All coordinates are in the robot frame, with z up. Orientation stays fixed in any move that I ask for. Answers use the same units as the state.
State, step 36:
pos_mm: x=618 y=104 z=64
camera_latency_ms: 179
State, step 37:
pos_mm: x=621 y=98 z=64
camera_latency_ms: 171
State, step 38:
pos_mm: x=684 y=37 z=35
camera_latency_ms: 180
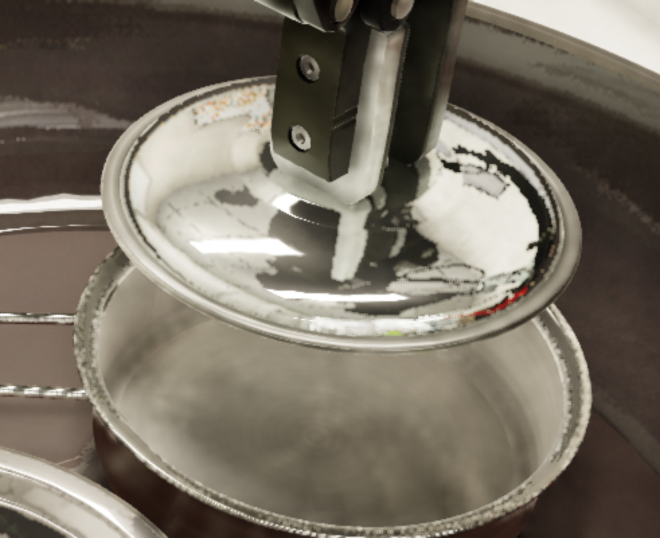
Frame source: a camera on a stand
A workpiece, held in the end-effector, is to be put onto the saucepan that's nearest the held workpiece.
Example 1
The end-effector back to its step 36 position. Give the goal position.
x=618 y=104 z=64
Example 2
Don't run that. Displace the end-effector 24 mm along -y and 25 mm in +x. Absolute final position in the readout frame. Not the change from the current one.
x=709 y=13 z=35
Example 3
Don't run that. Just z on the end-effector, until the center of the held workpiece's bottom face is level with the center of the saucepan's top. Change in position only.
x=0 y=0 z=-13
